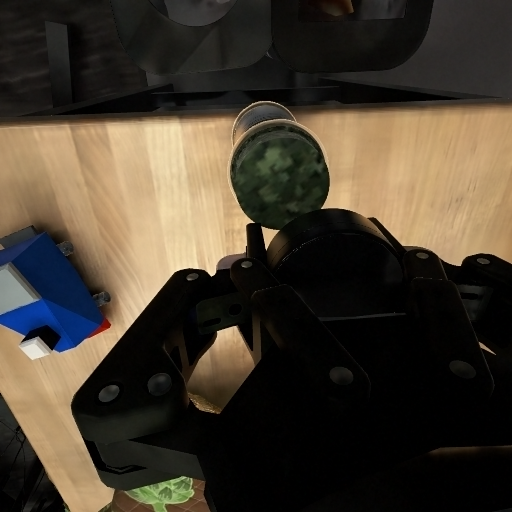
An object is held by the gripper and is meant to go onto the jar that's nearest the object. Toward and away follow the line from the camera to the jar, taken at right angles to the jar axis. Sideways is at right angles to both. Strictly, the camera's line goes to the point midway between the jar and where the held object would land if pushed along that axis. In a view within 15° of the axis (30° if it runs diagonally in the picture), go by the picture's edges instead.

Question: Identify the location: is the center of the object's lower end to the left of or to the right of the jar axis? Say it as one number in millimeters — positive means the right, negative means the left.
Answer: 4.1

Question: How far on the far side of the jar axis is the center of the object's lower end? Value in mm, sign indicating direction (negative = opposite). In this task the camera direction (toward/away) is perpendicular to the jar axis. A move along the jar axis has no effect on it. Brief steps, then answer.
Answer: Leading end at (324, 266), jar at (282, 186)
Gap along the axis ≈ 27.3 mm
Pushed straight on, it lands at (312, 236)
Its miss has a component of 56.9 px further from the camera
Scale that way ≈ 2.02 px/mm
Offset = 56.9 / 2.02 = 28.2 mm
Answer: 28.2

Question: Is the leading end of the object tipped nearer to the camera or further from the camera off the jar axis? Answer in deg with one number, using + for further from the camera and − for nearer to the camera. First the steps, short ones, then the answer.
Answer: If it were straight, the object would be seen about 34° from end-on
It's seen about 33° from end-on
Its tail end leans 34 - 33 = 1° nearer to the camera, so its leading end points further from the camera
Answer: 1
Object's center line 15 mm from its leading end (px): (333, 287)
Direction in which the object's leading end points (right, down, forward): [-0.04, -0.49, 0.87]
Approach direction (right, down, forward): [-0.04, -0.49, 0.87]
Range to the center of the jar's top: 15.2 cm
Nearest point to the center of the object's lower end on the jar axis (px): (290, 210)
